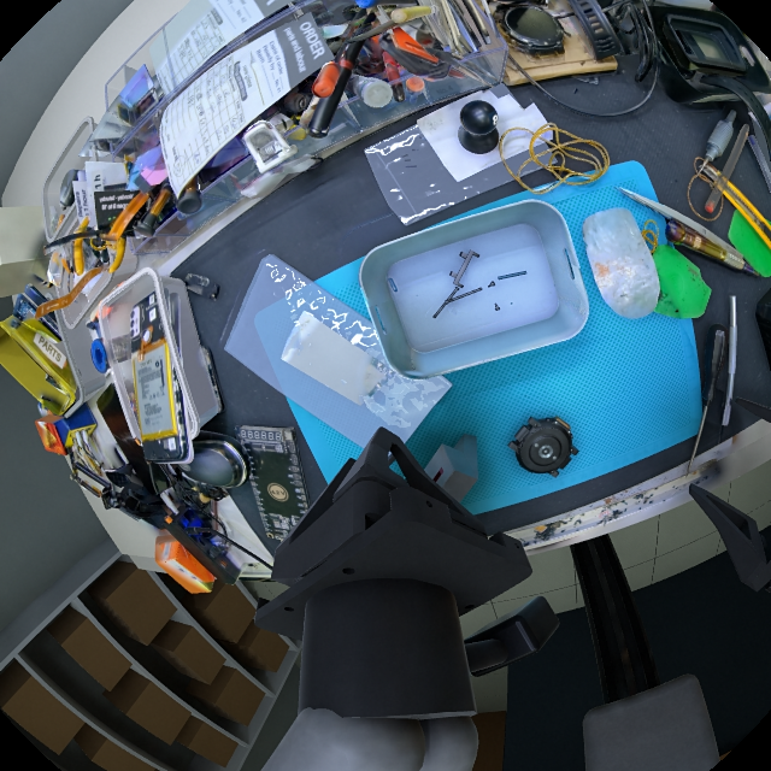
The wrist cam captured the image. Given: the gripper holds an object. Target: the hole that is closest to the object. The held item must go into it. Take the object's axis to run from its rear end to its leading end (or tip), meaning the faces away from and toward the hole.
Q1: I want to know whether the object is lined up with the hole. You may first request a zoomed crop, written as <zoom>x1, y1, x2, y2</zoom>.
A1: <zoom>370, 400, 520, 550</zoom>
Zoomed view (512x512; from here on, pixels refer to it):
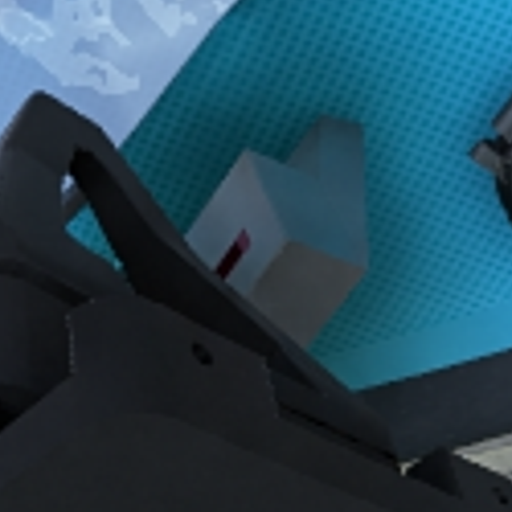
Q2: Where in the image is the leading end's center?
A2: (90, 234)
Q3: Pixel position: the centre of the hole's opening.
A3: (201, 298)
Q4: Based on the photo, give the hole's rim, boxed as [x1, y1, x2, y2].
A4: [163, 239, 242, 355]
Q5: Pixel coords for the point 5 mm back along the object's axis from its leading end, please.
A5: (67, 220)
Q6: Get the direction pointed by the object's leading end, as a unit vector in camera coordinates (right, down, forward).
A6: [0.79, 0.57, 0.20]
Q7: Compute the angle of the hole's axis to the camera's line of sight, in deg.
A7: 62
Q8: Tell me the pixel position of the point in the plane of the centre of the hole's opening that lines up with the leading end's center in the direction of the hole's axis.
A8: (246, 293)
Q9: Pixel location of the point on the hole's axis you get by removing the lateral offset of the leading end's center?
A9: (53, 242)
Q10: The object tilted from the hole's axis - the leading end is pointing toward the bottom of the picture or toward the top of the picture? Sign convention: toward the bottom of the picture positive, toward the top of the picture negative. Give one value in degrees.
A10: +10
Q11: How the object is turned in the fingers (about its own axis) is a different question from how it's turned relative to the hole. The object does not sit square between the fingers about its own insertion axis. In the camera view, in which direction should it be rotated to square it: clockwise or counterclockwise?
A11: Clockwise
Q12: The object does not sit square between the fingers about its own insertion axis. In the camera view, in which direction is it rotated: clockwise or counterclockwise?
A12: Counterclockwise
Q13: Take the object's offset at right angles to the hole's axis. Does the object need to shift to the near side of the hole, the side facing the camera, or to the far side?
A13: far
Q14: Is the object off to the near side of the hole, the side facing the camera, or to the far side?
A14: near
